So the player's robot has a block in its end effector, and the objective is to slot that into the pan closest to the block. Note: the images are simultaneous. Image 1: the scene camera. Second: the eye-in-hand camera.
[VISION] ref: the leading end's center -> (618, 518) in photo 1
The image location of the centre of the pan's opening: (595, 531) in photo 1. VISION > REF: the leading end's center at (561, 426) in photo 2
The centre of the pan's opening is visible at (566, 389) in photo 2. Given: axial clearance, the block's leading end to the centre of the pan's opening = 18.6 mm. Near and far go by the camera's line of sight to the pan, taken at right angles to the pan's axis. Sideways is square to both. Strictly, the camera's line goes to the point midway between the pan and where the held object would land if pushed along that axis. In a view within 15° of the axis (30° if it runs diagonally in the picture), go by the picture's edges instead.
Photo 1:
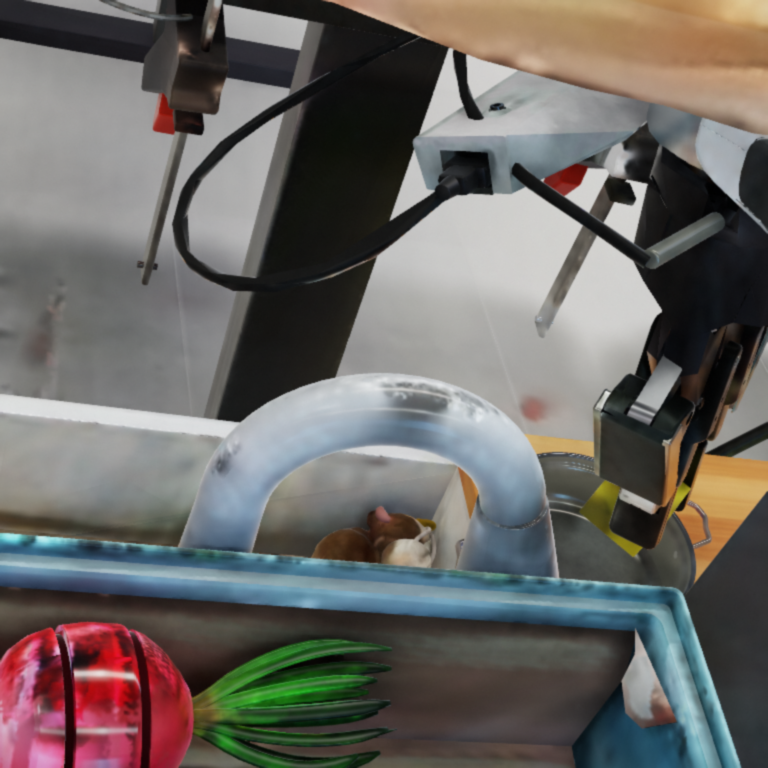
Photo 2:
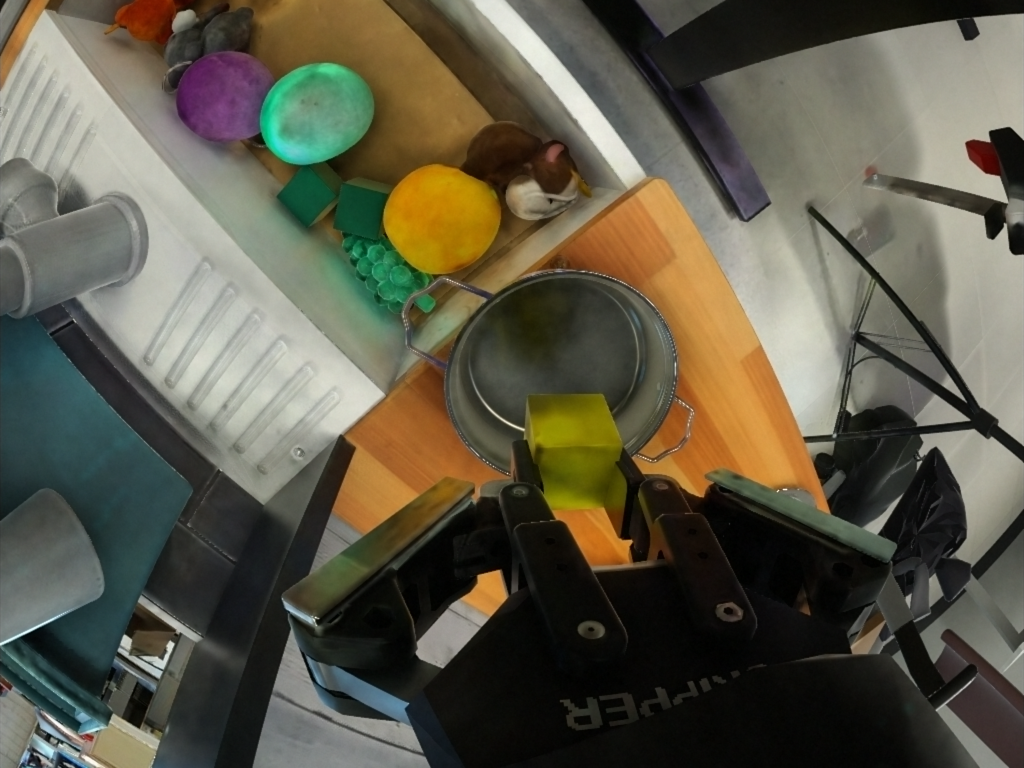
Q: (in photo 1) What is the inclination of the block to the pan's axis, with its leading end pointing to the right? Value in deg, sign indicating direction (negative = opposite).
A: -7
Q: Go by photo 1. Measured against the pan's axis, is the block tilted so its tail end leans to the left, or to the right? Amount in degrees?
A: Right, 7 degrees
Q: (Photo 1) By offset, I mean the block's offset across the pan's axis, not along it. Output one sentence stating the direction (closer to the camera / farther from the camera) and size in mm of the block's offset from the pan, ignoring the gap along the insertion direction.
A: The block is 5.2 mm closer to the camera.
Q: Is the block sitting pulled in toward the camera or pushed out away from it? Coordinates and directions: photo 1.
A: Pulled in toward the camera, 5.2 mm.
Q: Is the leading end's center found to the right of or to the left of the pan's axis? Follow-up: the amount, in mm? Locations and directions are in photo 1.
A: Right, 5.7 mm
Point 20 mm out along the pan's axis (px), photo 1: (612, 503)
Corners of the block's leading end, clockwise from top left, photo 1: (604, 480), (657, 524), (632, 558), (577, 512)
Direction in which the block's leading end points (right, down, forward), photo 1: [-0.39, 0.64, 0.67]
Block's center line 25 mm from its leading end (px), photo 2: (572, 472)
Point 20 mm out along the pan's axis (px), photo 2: (575, 414)
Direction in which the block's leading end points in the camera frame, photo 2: [-0.07, -0.55, 0.83]
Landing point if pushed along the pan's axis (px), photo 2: (553, 402)
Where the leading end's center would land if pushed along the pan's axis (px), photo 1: (602, 545)
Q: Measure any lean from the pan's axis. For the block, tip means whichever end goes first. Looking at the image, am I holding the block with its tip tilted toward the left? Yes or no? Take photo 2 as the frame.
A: No
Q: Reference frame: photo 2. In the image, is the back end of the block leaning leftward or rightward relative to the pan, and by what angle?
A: Leftward, 2°
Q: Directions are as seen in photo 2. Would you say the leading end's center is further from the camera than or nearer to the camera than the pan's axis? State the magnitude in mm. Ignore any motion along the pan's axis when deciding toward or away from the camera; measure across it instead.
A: Further, 4.0 mm
